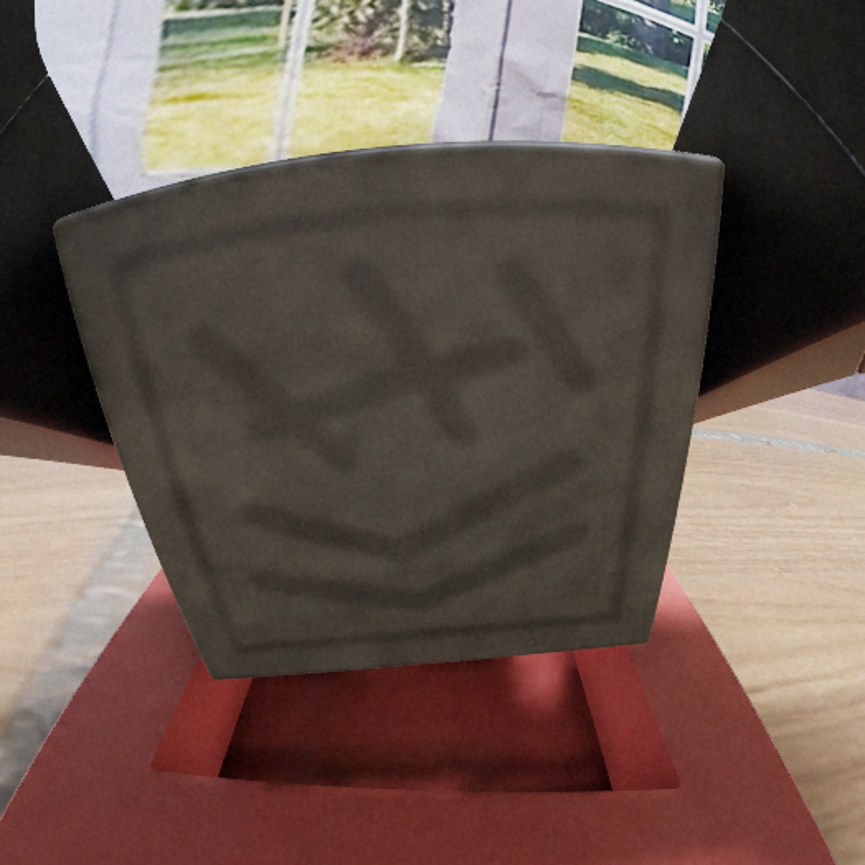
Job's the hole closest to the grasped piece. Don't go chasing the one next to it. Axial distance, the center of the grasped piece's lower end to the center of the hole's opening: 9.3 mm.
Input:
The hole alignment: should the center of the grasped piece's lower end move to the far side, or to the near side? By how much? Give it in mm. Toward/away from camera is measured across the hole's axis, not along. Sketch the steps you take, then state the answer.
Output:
Bottom at (421, 526), hole at (420, 621)
Gap along the axis ≈ 9.3 mm
Pushed straight in, it lands at (418, 580)
Its miss has a component of 40.5 px to the far side
Scale that way ≈ 3.59 px/mm
Offset = 40.5 / 3.59 = 11.3 mm
Answer: near side, 11.3 mm

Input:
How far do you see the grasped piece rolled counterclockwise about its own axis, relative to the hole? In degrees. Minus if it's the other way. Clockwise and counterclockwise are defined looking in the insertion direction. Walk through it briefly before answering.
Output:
Across its bottom, its midline runs from (250, 543) to (594, 513)
Matched to the hole, that would run from (252, 538) to (596, 518)
So it's rolled about 3° counterclockwise
Answer: +3

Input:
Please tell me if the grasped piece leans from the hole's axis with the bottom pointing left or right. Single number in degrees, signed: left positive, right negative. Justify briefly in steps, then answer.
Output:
Bottom at (421, 526)
50 mm back along its center line: (390, 167)
If it were straight, that would be at (443, 170)
The difference has a component of 50.1 px left
At about 8.52 px/mm, that's 50.1 / 8.52 = 5.9 mm
Its upper end leans asin(5.9 / 50) = 7° that way, so its bottom points right
Answer: -7

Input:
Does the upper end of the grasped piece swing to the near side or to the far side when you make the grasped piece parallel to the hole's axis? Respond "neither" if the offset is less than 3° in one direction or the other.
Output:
far side

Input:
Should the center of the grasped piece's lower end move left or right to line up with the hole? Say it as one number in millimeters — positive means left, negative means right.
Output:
-0.5
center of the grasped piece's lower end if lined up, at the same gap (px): (423, 562)
